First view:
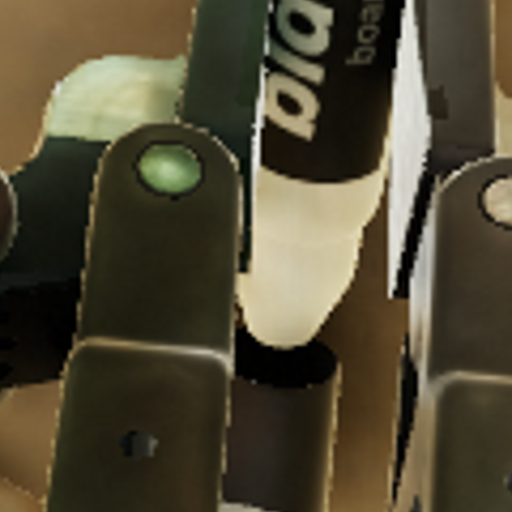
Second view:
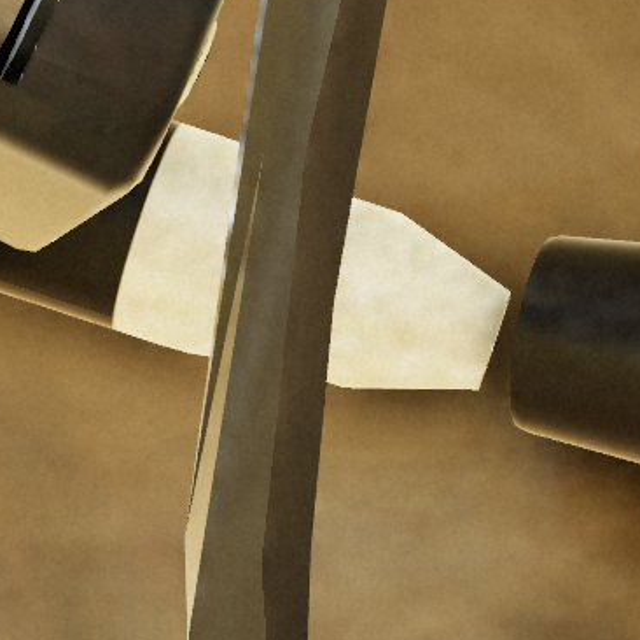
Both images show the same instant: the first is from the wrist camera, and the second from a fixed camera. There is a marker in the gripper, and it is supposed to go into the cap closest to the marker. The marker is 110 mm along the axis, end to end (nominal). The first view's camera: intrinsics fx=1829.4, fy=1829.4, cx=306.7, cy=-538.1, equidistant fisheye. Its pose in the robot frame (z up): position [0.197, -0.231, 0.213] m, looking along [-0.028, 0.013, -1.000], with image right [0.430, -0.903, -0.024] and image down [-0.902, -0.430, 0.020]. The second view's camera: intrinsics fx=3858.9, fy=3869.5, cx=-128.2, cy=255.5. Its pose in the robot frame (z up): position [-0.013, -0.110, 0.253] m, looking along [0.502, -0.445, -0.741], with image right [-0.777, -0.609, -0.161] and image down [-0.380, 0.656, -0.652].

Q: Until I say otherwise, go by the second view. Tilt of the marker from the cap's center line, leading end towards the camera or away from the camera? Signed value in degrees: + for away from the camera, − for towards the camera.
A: 11.3
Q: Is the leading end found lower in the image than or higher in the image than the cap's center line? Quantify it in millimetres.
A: Lower, 1.2 mm
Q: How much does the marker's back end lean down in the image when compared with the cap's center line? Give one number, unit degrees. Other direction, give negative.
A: -8.1
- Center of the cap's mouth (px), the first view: [275, 358]
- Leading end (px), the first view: [280, 325]
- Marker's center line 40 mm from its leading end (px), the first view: [327, 52]
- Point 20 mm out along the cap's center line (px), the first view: [300, 210]
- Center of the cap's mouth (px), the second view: [538, 332]
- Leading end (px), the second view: [494, 340]
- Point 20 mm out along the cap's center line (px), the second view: [291, 288]
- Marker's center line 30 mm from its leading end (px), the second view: [132, 221]
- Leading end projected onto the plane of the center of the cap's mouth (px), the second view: [539, 349]
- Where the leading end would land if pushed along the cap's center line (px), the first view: [276, 350]
